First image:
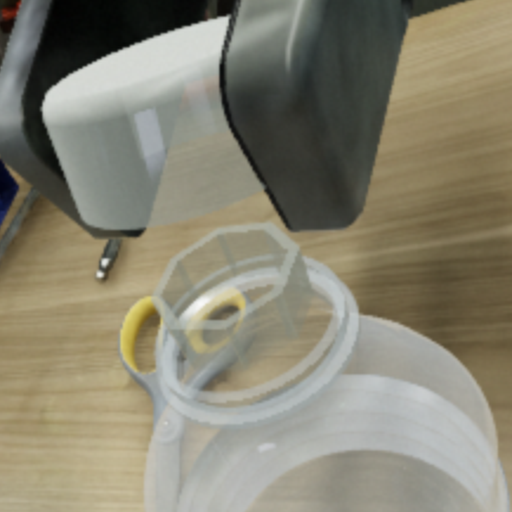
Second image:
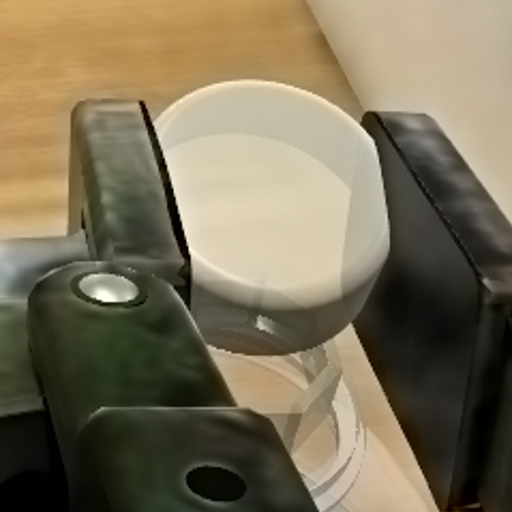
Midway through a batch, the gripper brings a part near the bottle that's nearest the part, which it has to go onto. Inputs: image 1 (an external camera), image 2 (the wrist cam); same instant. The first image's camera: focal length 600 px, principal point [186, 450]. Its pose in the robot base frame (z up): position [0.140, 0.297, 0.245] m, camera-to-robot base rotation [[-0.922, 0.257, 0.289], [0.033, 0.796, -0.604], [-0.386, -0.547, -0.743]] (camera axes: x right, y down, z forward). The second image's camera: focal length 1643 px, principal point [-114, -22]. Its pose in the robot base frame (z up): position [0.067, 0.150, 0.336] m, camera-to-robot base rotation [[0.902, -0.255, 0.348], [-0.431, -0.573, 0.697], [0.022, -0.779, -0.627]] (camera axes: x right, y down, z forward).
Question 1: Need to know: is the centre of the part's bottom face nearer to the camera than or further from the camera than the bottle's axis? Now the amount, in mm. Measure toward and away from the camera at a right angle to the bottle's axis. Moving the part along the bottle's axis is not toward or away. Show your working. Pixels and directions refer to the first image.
The first image: bottom at [189, 174], bottle at [221, 273]
The second image: bottom at [248, 239], bottle at [246, 339]
Let g be the gap along the axis, d the offset away from the first image's camera, and s the offset to the right in the first image
s ≈ 1.2 mm
In the first image it looks 10.8 mm out along the axis: 0.81 g + 0.58 d - 0.01 s = 10.8
In the second image it looks 9.6 mm out along the axis: 0.65 g - 0.42 d - 0.63 s = 9.6
Solving: g = 14.7 mm, d = -1.9 mm
Answer: 1.9 mm nearer

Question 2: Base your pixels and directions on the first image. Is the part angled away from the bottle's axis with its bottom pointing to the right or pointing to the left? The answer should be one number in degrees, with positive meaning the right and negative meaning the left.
-9

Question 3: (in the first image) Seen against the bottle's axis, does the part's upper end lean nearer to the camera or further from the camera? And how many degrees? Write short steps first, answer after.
If it were straight, the part would be seen about 63° from end-on
It's seen about 73° from end-on
Its upper end leans 73 - 63 = 10° further from the camera, so its bottom points nearer to the camera
Answer: 10 degrees further

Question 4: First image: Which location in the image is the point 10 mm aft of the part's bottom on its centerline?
[162, 69]

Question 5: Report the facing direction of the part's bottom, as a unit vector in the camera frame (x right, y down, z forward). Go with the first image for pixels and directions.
[0.27, 0.72, 0.64]

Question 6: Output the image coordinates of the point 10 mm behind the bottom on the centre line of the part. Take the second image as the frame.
[265, 188]

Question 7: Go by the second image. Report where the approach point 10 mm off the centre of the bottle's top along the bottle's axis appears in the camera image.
[262, 276]

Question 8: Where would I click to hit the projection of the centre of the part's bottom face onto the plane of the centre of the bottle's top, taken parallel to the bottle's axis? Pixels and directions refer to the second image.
[226, 333]

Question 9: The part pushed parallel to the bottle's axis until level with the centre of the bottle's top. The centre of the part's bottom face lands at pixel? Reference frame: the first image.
[234, 277]

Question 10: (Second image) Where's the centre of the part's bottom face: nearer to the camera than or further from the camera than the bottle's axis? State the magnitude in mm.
0.0 mm
